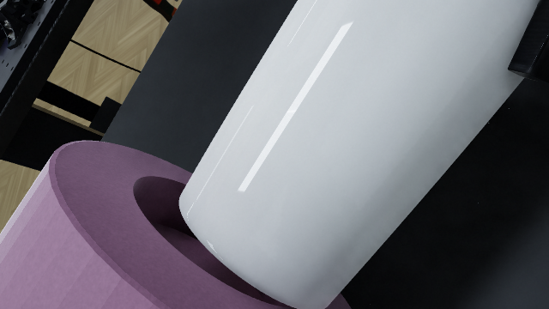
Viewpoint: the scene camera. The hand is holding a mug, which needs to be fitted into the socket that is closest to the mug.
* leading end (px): (253, 247)
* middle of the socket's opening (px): (226, 233)
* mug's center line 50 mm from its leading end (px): (329, 141)
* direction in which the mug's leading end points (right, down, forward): [-0.58, 0.81, 0.04]
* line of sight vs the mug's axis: 74 deg
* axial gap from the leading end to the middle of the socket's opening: 2 mm
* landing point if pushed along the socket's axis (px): (251, 250)
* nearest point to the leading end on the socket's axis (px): (228, 230)
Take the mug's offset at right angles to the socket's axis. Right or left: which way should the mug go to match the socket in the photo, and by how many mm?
Left, 12 mm
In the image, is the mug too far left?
No
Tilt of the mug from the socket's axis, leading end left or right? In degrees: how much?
left, 1 deg
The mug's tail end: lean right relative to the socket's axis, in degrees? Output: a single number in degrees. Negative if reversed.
1
